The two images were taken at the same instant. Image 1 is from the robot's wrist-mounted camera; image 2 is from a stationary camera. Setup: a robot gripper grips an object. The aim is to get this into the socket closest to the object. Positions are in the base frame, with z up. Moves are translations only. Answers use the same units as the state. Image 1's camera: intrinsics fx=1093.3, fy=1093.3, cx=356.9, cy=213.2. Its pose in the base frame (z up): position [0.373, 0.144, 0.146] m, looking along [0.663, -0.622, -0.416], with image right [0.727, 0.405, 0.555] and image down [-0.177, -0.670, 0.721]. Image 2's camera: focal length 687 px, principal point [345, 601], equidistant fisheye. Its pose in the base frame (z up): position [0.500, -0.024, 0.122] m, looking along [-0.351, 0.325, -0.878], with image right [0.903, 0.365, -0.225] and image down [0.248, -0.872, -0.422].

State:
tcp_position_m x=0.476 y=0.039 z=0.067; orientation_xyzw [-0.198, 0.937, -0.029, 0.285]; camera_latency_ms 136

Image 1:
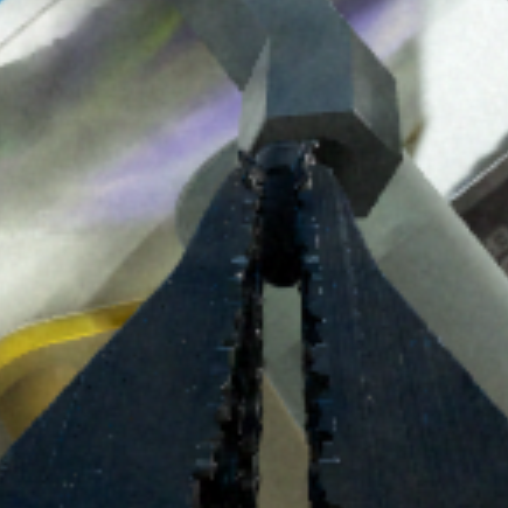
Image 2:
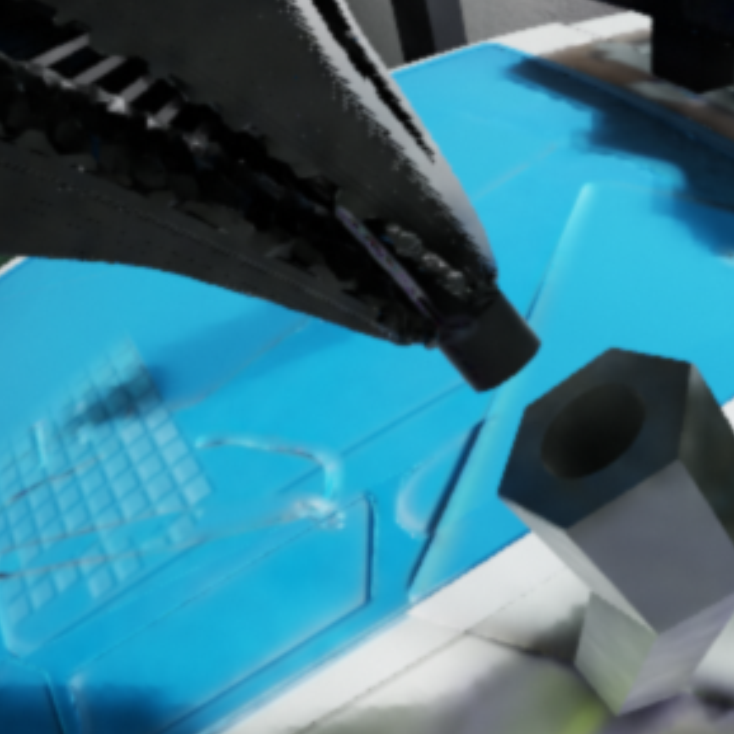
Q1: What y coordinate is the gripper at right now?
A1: 0.039 m

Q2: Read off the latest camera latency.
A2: 136 ms

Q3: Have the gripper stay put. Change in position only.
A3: x=0.000 y=0.000 z=0.000
